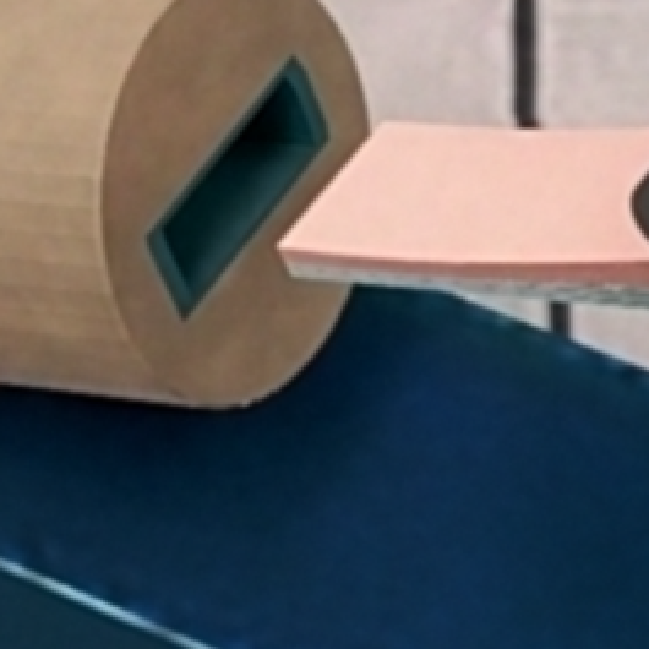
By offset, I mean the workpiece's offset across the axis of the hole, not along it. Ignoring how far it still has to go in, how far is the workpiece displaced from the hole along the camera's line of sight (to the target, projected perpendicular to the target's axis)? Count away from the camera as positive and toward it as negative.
-8.7 mm

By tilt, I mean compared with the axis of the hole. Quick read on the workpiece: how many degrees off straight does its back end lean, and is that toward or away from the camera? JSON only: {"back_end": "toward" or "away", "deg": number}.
{"back_end": "toward", "deg": 3}

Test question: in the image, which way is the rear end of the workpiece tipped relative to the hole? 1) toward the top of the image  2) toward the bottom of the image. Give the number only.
1

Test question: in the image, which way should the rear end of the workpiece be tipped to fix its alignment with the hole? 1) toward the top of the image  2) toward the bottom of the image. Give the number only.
2

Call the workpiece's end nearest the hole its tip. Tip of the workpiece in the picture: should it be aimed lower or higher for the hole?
higher
